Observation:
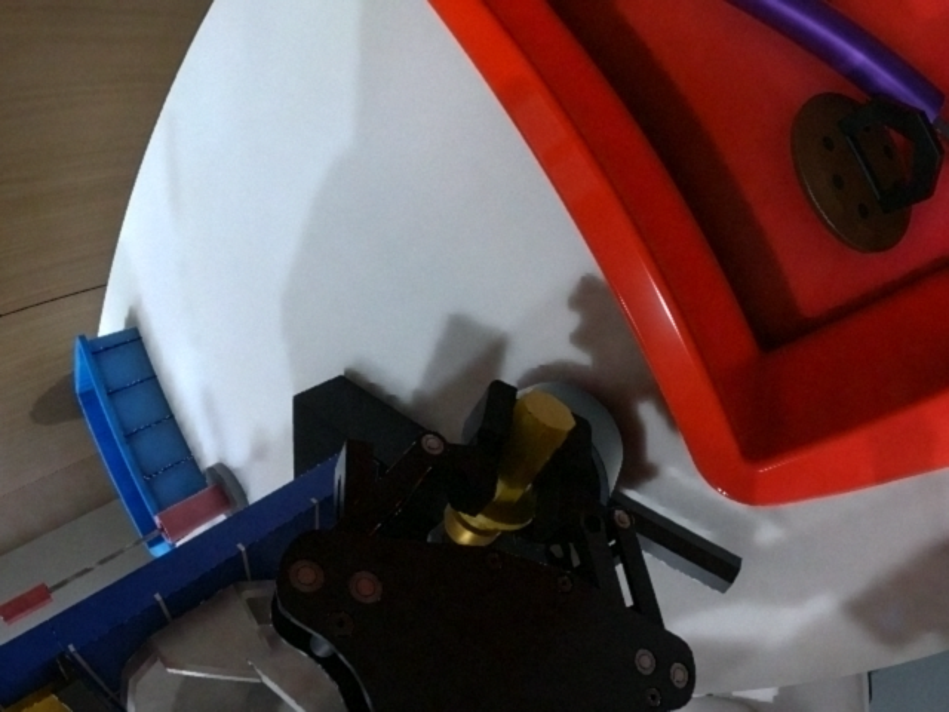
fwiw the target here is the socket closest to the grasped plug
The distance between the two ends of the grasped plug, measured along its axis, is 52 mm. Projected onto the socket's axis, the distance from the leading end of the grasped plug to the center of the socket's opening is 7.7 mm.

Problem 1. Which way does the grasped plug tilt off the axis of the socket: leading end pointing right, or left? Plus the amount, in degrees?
left, 12.7°
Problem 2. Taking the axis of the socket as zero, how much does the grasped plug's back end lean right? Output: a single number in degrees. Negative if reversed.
+12.7
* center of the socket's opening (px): [475, 546]
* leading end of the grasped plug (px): [466, 529]
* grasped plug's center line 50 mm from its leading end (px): [545, 415]
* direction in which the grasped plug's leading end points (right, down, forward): [-0.42, 0.78, 0.46]
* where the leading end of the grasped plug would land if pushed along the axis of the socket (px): [461, 544]
